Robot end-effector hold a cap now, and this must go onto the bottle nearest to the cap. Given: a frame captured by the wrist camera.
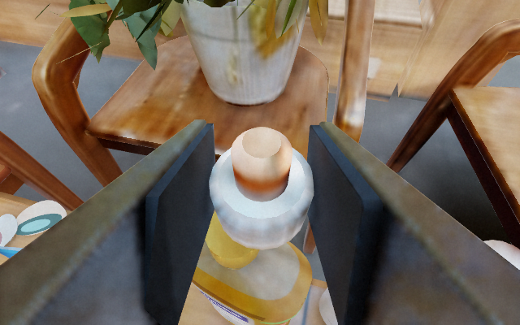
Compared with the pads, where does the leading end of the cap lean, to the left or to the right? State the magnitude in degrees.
Right, 1°
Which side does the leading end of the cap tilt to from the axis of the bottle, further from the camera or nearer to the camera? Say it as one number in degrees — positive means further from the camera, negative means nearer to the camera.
+3
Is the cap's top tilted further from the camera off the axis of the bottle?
No
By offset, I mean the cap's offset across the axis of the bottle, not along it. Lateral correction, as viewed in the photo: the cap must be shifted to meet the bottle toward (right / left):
Left
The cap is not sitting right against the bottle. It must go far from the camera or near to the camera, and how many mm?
Far from the camera, by 5.4 mm.
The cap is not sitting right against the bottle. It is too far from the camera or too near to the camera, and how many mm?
Too near to the camera, by 5.4 mm.
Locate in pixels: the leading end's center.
(261, 204)
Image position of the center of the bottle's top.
(232, 230)
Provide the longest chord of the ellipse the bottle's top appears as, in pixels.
57 px
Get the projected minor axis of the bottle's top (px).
52 px
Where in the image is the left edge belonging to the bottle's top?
(204, 234)
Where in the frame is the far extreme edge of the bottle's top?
(229, 205)
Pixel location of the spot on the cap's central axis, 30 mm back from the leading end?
(261, 156)
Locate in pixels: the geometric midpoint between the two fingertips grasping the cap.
(261, 164)
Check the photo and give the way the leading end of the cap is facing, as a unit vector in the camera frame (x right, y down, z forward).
[0.01, 0.54, 0.84]
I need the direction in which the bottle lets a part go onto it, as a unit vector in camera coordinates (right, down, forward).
[0.01, 0.58, 0.82]
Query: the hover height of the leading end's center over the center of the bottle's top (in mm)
31.7 mm
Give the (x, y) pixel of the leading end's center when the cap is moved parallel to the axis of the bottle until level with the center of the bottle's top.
(262, 237)
